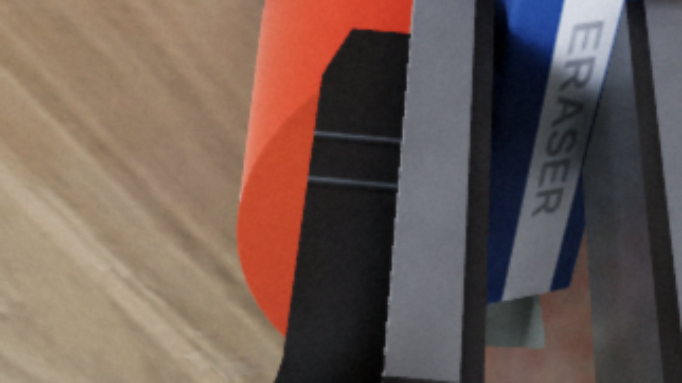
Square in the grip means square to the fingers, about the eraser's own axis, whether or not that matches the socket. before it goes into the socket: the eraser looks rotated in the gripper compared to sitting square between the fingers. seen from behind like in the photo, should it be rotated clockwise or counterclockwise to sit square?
clockwise

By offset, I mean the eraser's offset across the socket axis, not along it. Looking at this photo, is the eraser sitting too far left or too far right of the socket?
It's sitting too far right.

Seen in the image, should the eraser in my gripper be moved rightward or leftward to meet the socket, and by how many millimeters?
Leftward, 1.5 mm

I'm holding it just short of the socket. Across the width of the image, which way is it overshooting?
To the right.

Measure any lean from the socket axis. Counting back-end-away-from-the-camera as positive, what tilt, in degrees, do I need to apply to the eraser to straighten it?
2 degrees

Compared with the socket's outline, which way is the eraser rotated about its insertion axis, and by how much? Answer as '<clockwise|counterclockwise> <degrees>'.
counterclockwise 15

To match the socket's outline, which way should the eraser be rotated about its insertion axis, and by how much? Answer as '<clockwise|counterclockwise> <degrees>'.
clockwise 15
